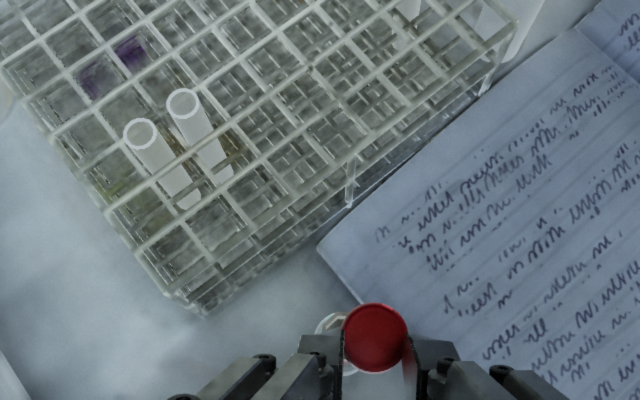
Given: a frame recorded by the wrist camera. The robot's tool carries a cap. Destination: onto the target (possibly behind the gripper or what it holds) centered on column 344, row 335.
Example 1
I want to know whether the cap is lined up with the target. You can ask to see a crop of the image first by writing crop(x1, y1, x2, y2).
crop(290, 200, 490, 400)
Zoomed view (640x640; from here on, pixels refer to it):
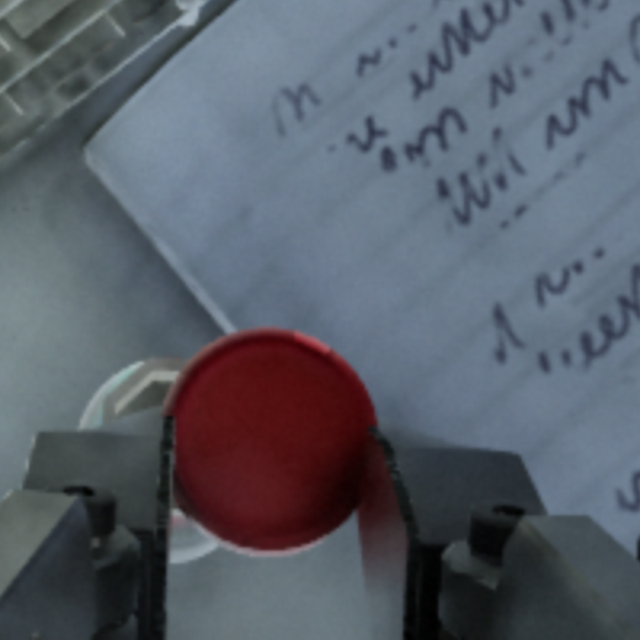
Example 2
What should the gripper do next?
Tilt the cap's upper end 2° right, pivoting on its bottom. Shift the cap 10 mm left and 2 mm toward the top of the picture. Then slide it straight on.
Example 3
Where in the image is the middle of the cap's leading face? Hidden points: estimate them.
(265, 449)
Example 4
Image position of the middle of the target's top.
(175, 432)
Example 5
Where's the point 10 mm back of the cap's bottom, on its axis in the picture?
(268, 439)
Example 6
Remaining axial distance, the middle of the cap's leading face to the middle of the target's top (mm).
Can't tell exactly when looking along the axis: probably 0 to 22 mm. A side view would help.
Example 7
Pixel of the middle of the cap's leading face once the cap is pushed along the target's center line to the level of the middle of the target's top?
(262, 453)
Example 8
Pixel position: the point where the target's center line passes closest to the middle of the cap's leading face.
(176, 427)
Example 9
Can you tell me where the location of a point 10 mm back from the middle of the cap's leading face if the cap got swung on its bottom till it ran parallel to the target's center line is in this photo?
(271, 440)
